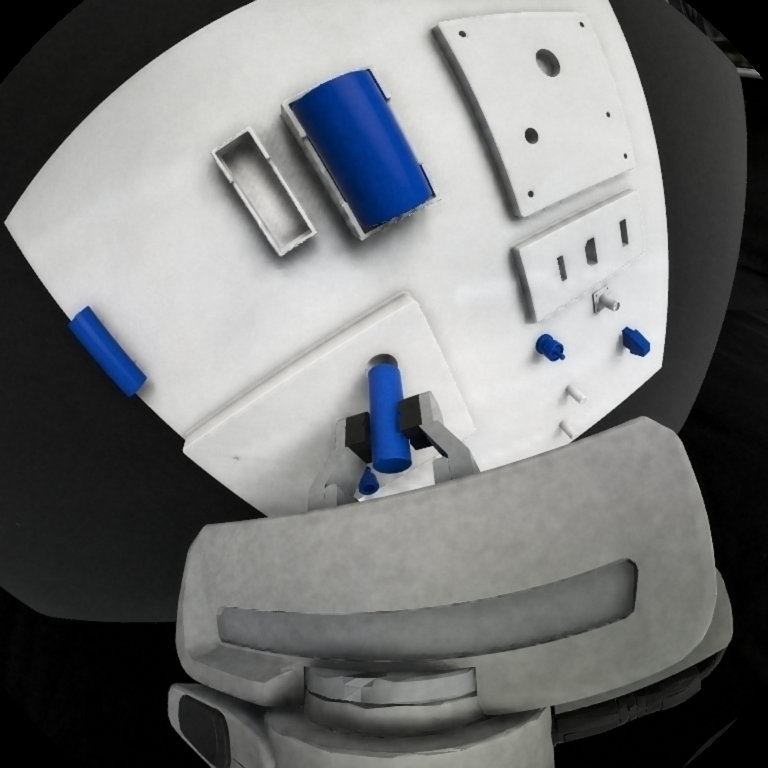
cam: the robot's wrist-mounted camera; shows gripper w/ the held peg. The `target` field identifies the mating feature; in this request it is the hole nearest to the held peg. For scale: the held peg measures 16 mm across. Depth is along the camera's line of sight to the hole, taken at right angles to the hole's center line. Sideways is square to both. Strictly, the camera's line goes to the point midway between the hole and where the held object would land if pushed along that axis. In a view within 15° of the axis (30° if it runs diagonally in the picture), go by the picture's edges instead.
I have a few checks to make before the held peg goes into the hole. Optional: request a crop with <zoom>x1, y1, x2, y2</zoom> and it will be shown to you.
<zoom>330, 320, 500, 490</zoom>
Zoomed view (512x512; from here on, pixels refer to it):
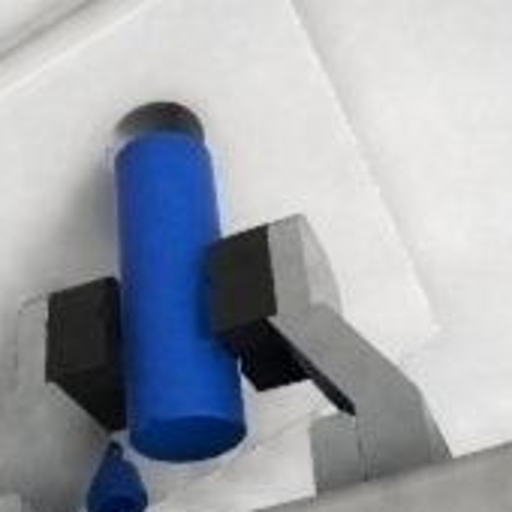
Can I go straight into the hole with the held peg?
Not yet. Swing the held peg's back end 17 deg right and 13 deg toward the camera, pivoting on its leading end. Then slide it straight in.
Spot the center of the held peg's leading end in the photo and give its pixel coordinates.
(162, 163)
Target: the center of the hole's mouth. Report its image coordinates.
(155, 147)
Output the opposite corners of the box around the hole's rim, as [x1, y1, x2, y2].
[106, 102, 203, 189]
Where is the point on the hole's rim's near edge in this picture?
(135, 109)
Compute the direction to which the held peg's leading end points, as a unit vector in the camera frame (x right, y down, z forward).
[-0.07, -0.78, 0.63]
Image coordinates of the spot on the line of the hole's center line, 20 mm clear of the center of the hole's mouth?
(190, 211)
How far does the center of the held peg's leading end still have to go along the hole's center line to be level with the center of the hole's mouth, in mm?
5.8 mm
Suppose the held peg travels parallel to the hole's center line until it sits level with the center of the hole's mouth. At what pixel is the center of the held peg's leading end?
(153, 145)
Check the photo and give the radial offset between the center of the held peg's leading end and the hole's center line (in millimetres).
0.6
